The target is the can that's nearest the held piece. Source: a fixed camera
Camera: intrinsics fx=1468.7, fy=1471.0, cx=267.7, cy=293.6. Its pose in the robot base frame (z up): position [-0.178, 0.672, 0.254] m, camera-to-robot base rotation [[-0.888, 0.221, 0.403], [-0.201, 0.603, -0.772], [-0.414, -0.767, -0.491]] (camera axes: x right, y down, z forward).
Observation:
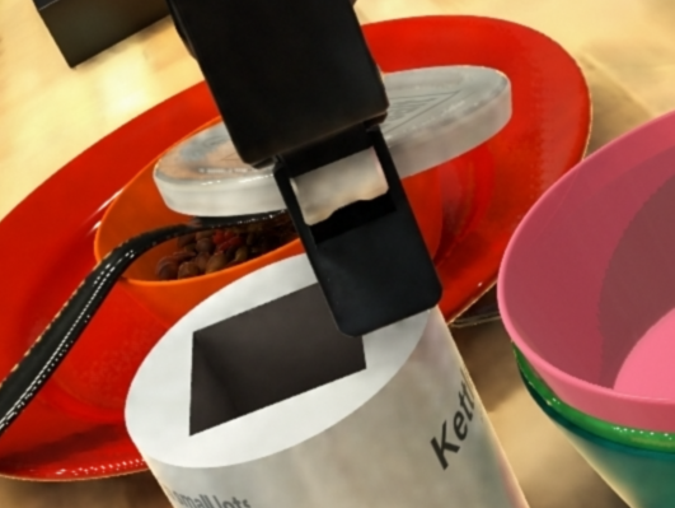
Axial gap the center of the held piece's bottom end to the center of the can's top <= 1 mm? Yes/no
No
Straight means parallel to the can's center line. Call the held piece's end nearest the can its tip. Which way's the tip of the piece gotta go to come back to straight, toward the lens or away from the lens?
Away
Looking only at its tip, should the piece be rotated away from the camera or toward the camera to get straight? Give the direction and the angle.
Away from the camera, 12.0°
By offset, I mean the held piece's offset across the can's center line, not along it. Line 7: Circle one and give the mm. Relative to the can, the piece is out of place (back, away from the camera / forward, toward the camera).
Back, away from the camera, 8.5 mm
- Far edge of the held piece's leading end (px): (304, 124)
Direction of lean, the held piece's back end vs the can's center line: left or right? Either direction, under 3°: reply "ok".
Right
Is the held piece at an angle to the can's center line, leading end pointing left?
Yes
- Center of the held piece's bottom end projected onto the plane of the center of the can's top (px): (390, 267)
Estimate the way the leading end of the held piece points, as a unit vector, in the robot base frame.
[0.09, 0.27, -0.96]
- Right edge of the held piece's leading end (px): (506, 103)
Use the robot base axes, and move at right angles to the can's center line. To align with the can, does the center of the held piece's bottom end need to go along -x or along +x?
+x
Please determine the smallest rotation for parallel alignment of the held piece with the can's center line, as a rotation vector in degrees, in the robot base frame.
[-16, 5, 0]
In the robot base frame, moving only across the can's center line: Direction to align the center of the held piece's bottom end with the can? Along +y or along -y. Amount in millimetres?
+y, 21.2 mm
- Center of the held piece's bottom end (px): (335, 152)
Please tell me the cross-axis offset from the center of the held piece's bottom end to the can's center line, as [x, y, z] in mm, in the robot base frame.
[25.1, 21.2, 0.0]
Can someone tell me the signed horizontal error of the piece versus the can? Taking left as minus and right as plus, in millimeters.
+31.7 mm
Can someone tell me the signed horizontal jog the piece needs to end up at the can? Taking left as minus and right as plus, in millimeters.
-31.7 mm
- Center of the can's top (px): (273, 348)
